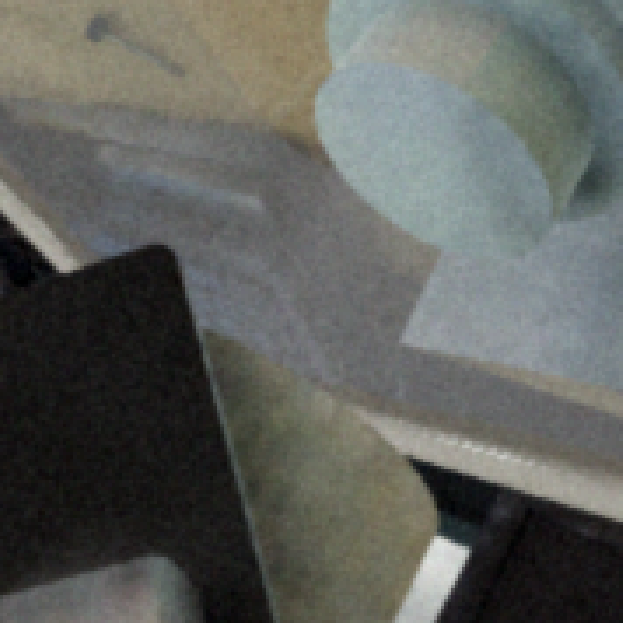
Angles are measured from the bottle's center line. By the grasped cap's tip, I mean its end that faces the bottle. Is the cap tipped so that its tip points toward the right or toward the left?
Its tip points toward the left.
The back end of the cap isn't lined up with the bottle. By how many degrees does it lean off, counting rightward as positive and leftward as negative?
+6°
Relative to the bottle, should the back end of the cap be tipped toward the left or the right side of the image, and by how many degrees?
Toward the left side, 6 degrees
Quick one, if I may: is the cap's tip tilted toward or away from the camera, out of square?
Away
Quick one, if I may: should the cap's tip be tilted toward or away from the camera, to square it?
Toward
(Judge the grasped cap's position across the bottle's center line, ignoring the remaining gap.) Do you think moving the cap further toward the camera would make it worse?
No
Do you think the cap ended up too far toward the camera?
No
